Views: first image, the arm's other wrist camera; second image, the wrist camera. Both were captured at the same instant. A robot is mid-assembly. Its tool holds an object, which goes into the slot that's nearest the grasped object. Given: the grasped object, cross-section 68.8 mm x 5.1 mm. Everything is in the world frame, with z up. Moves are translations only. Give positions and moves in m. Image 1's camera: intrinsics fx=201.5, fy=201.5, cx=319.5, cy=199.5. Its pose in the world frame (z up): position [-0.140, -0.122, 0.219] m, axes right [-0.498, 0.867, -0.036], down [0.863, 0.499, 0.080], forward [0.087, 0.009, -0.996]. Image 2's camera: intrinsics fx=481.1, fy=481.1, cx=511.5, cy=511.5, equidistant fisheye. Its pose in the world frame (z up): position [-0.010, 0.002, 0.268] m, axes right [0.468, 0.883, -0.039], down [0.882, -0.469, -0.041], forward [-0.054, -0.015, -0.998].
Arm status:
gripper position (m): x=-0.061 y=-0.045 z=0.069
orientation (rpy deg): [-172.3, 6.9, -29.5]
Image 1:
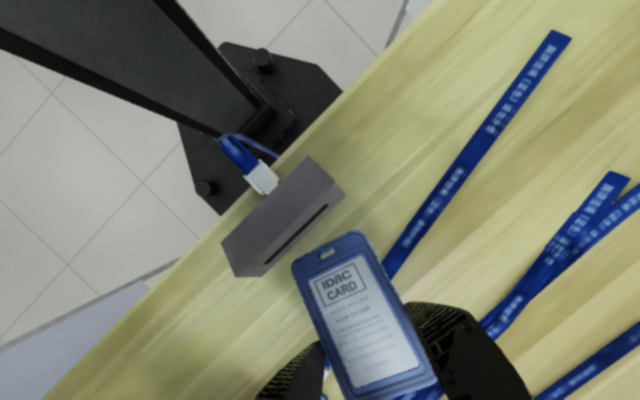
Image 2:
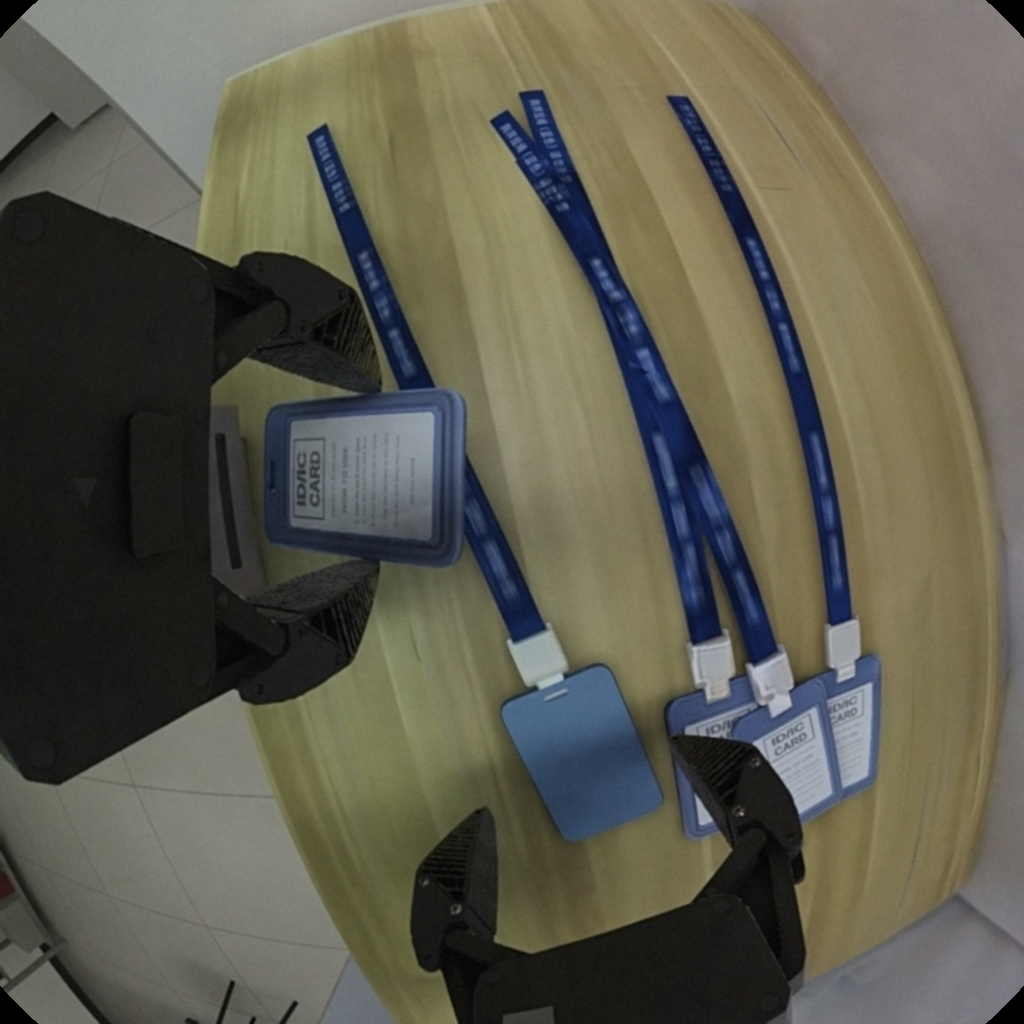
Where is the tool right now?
x=-0.061 y=-0.045 z=0.069
